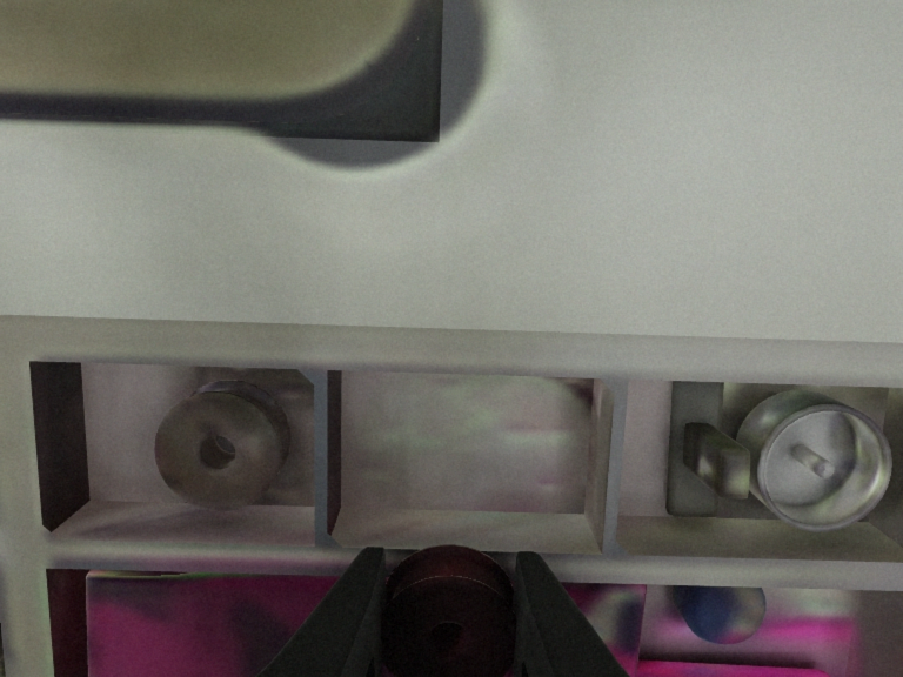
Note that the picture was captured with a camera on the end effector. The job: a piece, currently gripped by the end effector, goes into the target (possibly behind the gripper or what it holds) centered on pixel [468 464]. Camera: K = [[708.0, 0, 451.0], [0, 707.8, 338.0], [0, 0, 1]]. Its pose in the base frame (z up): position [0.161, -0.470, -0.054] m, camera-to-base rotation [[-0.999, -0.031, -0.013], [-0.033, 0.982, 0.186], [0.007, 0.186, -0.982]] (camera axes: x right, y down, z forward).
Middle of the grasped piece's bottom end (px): [448, 602]
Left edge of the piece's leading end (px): [382, 603]
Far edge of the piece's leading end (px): [451, 656]
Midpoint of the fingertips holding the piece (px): [450, 581]
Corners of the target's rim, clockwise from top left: [326, 369], [616, 378], [602, 554], [326, 547]
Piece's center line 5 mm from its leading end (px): [448, 623]
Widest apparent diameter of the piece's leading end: 132 px
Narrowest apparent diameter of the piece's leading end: 112 px
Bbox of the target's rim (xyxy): [326, 369, 616, 554]
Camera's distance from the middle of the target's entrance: 11.2 cm
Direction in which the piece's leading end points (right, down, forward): [0.00, -0.29, 0.96]
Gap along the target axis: 4.4 mm
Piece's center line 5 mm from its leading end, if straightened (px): [448, 620]
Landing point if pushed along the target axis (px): [448, 586]

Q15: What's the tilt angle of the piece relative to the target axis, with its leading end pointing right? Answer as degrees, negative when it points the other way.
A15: 1

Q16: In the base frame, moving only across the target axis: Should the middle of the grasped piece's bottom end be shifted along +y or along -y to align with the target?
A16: -y

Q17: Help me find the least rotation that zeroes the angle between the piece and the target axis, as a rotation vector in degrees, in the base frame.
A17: [6, 0, 0]

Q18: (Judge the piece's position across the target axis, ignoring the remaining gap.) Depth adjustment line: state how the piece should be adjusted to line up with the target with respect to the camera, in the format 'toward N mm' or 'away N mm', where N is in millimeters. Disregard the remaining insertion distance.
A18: toward 20.7 mm

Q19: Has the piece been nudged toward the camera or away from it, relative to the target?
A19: Away from it

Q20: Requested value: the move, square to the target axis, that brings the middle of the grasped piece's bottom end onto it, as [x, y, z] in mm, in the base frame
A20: [-2.4, -20.9, 0.0]

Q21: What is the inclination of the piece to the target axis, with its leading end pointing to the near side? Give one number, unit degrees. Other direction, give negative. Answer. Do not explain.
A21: 6

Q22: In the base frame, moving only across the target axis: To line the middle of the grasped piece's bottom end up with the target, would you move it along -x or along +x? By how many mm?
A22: -x, 2.4 mm
